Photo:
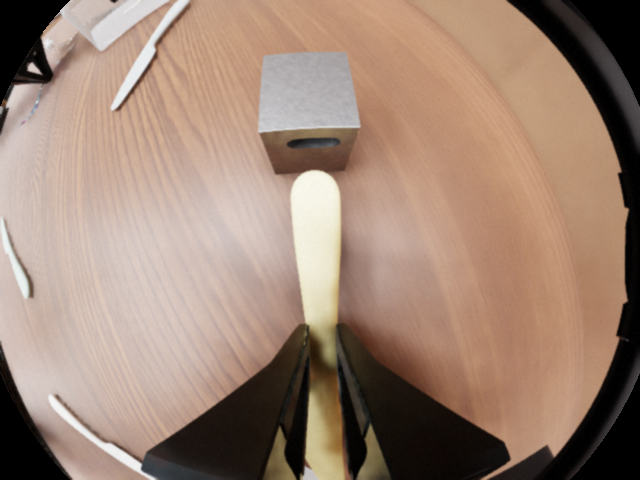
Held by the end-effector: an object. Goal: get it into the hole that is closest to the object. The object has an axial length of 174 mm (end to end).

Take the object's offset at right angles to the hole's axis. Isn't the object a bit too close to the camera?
No
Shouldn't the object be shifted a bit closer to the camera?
Yes
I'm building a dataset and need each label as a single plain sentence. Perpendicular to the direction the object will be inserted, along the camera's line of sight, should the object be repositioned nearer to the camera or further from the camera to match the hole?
It should be repositioned nearer to the camera.
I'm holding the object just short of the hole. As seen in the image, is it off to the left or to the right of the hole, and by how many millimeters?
To the left, 0.7 mm
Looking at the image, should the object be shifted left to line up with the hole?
No
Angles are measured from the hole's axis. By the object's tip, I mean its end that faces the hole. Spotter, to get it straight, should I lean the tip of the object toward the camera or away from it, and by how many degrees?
Toward the camera, 3.9°
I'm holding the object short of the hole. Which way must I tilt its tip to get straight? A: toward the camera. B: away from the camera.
A
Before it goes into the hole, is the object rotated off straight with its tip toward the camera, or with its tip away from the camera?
It's rotated with its tip away from the camera.
